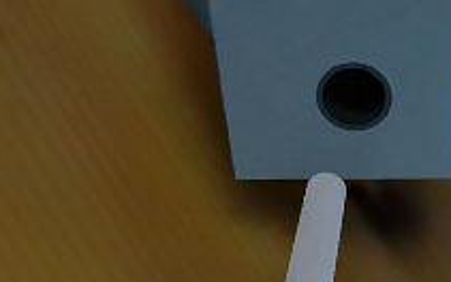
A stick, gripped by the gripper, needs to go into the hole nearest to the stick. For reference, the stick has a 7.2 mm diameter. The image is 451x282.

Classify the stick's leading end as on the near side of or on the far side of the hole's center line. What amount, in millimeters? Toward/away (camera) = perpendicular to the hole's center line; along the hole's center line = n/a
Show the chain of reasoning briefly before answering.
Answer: Leading end at [326, 188], hole at [354, 97]
Gap along the axis ≈ 27.4 mm
Pushed straight in, it lands at [338, 117]
Its miss has a component of 21.9 px to the far side
Scale that way ≈ 4.28 px/mm
Offset = 21.9 / 4.28 = 5.1 mm
Answer: 5.1 mm to the far side
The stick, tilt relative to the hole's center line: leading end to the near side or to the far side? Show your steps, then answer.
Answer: Leading end at [326, 188]
20 mm back along its center line: [315, 248]
If it were straight, that would be at [315, 254]
The difference has a component of 6.0 px to the near side
At about 4.81 px/mm, that's 6.0 / 4.81 = 1.2 mm
Its rear end leans asin(1.2 / 20) = 3° that way, so its leading end points to the far side
Answer: Far side
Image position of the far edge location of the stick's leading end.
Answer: [324, 205]
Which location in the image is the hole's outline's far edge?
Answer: [349, 125]
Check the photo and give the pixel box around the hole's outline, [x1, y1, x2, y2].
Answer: [322, 68, 386, 125]
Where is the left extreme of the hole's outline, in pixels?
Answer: [322, 92]
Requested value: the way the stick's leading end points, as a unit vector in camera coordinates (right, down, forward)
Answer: [0.05, -0.53, 0.85]
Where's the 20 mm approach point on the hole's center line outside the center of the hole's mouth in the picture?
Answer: [346, 146]
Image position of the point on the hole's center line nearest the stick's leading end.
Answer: [343, 167]
